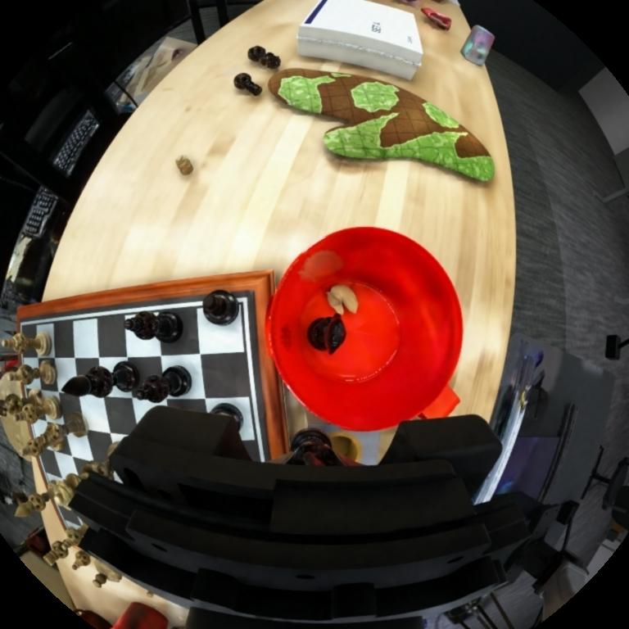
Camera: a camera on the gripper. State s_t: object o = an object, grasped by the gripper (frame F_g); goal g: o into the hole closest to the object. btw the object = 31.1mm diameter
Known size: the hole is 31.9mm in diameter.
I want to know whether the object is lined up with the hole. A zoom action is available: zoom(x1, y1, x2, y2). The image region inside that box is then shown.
zoom(210, 360, 390, 540)
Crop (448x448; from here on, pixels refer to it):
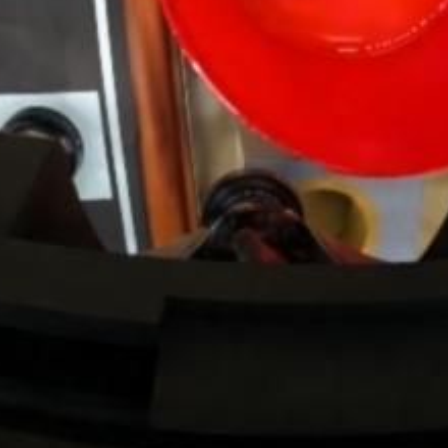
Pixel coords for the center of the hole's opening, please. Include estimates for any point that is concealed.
[318, 234]
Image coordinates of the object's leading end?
[252, 217]
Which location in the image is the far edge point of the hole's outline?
[330, 274]
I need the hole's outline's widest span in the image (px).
101
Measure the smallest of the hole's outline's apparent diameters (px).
86
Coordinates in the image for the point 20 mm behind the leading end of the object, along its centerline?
[254, 232]
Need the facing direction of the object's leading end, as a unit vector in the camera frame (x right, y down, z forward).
[-0.05, 0.30, 0.95]
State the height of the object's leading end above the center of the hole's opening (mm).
8.9
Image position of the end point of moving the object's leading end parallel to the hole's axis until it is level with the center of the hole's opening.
[250, 206]
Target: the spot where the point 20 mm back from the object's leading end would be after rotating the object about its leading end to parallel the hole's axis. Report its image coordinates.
[257, 245]
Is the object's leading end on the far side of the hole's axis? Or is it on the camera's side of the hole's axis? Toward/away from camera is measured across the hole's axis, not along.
camera's side
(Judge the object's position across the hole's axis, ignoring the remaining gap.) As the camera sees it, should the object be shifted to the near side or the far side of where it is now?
the far side
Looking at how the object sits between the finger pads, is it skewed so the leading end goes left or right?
left
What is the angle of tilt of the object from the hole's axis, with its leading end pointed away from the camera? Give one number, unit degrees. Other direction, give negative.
+12
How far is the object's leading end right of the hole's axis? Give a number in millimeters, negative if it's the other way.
-17.9
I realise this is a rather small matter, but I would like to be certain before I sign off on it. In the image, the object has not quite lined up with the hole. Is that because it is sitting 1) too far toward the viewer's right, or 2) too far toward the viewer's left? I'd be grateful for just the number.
2
